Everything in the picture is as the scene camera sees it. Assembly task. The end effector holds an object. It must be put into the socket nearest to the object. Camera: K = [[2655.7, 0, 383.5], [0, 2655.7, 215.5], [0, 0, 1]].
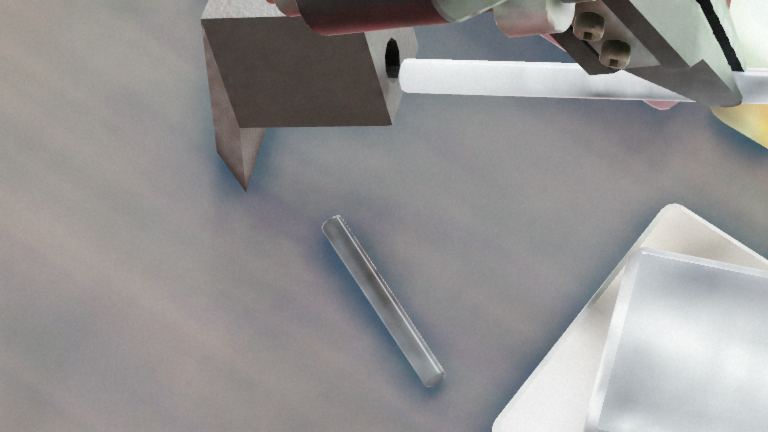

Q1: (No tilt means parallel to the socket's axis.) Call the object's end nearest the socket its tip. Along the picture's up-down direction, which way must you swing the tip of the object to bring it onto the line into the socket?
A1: Downward
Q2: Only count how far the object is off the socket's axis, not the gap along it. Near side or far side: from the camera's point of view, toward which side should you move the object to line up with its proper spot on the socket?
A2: Far side
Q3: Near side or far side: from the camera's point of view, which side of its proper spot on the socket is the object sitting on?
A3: Near side
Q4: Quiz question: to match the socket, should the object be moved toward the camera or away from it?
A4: Away from it
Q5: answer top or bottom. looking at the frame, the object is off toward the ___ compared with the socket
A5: bottom
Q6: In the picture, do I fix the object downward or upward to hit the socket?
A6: Fix it upward in the picture.
